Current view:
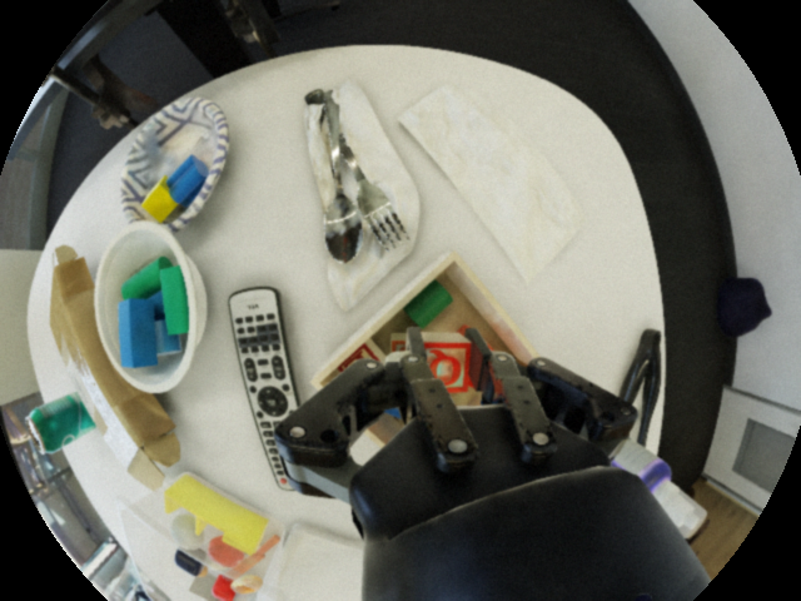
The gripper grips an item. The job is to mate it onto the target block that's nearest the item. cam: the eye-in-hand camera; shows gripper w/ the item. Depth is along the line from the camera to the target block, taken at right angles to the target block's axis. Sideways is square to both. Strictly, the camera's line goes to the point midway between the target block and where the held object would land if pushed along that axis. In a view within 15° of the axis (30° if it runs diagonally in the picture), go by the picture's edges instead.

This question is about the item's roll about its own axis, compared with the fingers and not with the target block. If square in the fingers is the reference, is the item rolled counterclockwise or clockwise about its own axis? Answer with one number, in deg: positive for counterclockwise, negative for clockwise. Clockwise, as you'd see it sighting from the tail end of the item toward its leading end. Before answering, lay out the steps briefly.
Across its leading end, its midline runs from (412, 354) to (458, 354)
Square in the fingers, that would run from (412, 354) to (458, 354)
So it's rolled about 0°
Answer: 0
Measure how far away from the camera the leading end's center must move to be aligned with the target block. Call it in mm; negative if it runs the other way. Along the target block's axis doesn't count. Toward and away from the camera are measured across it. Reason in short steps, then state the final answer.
Leading end at (435, 354), target block at (410, 359)
Gap along the axis ≈ 34.5 mm
Pushed straight on, it lands at (428, 343)
Its miss has a component of 6.6 px towards the camera
Scale that way ≈ 1.24 px/mm
Offset = 6.6 / 1.24 = 5.3 mm
Answer: 5.3
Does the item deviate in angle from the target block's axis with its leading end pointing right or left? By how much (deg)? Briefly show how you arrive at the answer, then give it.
Leading end at (435, 354)
20 mm back along its center line: (441, 363)
If it were straight, that would be at (441, 363)
The difference has a component of 0.0 px right
At about 1.7 px/mm, that's 0.0 / 1.7 = 0.0 mm
Its tail end leans asin(0.0 / 20) = 0° that way
Answer: 0 deg
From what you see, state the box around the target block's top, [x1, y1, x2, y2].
[390, 339, 430, 377]
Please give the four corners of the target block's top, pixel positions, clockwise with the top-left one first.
(391, 339), (430, 340), (428, 377), (390, 377)
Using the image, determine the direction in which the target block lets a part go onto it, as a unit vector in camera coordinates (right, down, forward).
[-0.05, -0.07, 1.00]
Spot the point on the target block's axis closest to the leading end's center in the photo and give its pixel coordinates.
(414, 373)
